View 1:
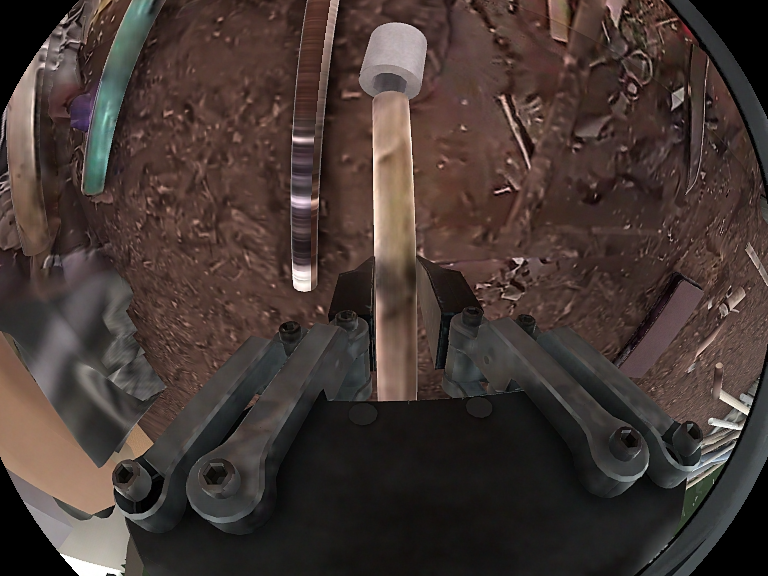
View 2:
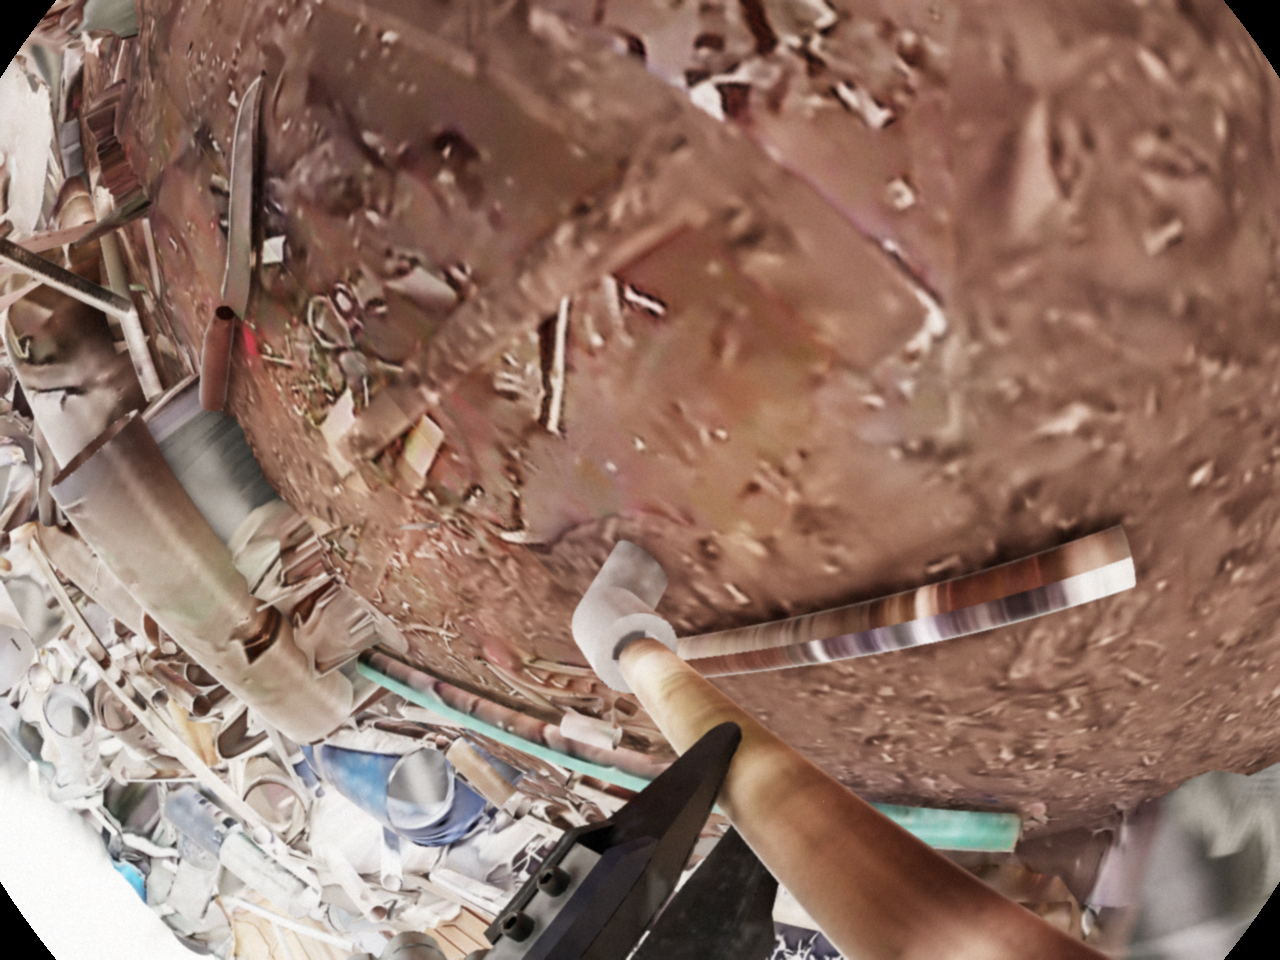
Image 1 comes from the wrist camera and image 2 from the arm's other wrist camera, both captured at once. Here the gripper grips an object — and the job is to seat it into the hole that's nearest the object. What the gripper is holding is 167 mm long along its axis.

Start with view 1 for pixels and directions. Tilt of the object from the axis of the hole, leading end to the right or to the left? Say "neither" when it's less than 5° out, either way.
left
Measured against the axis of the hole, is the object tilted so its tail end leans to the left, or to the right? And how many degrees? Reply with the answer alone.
right, 10°
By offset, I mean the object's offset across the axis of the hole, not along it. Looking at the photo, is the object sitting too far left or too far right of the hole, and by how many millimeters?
Too far right, 2.3 mm
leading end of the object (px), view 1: (390, 101)
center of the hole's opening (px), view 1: (389, 84)
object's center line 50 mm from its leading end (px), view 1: (393, 189)
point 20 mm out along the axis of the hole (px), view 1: (383, 113)
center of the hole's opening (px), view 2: (637, 654)
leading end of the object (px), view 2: (644, 662)
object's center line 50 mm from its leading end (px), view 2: (691, 712)
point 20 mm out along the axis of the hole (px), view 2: (657, 676)
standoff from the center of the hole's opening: 11.3 mm
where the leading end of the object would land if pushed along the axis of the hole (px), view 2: (633, 650)
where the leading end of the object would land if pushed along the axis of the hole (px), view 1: (393, 85)
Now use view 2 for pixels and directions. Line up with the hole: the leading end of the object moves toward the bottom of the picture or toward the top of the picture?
down
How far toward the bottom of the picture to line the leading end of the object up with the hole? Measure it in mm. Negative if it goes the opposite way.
1.8
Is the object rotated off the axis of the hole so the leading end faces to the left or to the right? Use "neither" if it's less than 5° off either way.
right
